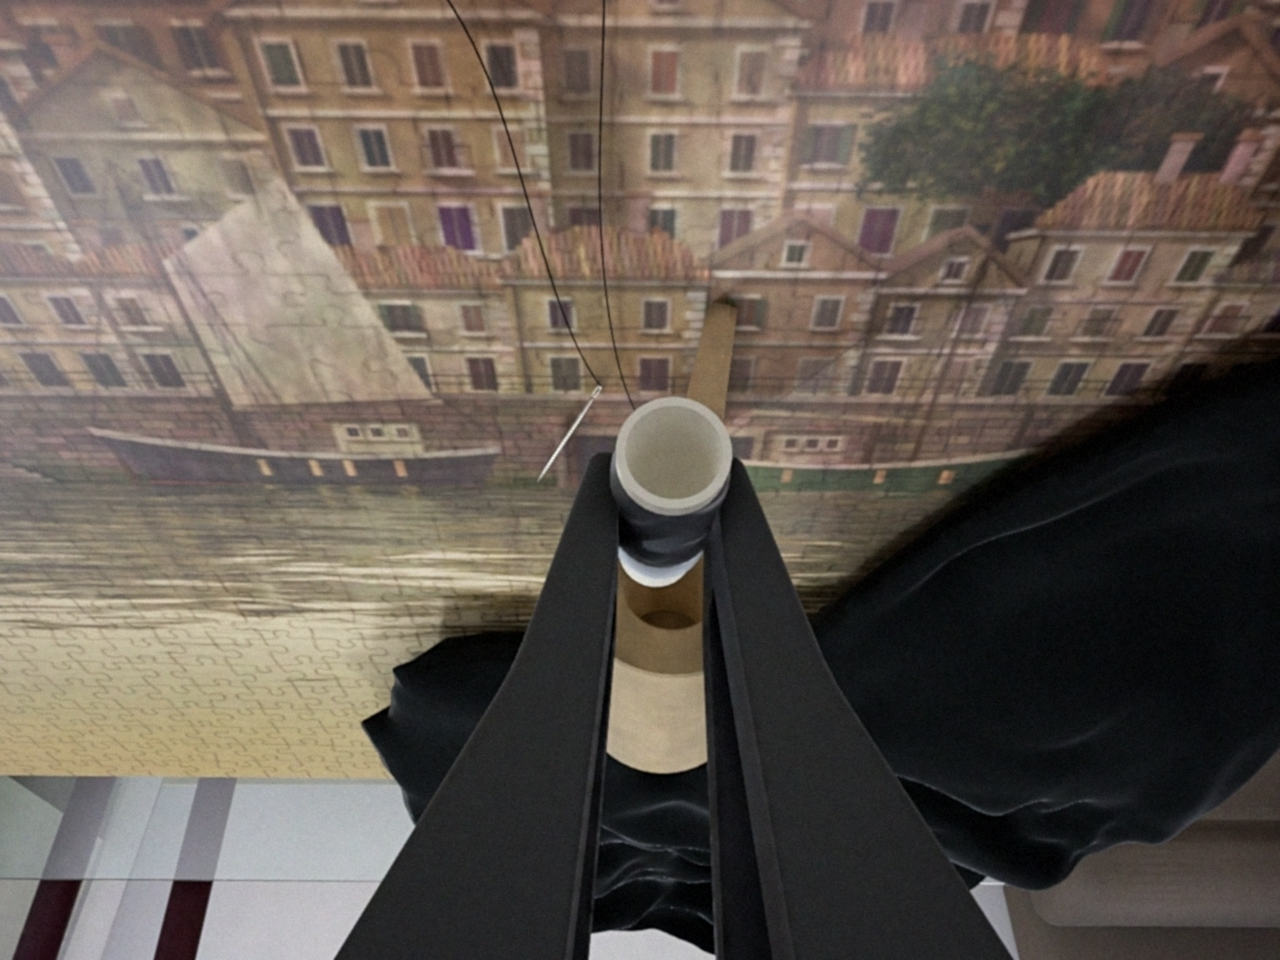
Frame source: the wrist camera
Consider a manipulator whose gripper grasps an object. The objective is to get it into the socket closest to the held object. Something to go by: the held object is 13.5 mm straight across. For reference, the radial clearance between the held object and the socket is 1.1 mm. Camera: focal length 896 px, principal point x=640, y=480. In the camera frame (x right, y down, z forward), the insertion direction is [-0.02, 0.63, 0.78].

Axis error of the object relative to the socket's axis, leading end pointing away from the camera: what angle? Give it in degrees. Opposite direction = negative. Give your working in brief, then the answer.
If it were straight, the object would be seen about 35° from end-on
It's seen about 11° from end-on
Its tail end leans 35 - 11 = 24° toward the camera, so its leading end points away from the camera
=> 24

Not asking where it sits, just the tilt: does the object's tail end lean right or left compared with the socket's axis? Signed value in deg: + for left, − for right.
-2

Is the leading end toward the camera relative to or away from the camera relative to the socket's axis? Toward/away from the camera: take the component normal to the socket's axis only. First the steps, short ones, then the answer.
Leading end at x=656, y=549, socket at x=670, y=587
Gap along the axis ≈ 9.3 mm
Pushed straight in, it lands at x=654, y=581
Its miss has a component of 4.5 px away from the camera
Scale that way ≈ 5.19 px/mm
Offset = 4.5 / 5.19 = 0.9 mm
=> away
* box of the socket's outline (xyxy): [622, 548, 718, 629]
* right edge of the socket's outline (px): x=718, y=591
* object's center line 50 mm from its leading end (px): x=672, y=458
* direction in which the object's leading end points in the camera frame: [-0.02, 0.26, 0.97]
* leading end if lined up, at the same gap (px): x=673, y=555
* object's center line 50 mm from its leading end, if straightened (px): x=670, y=296
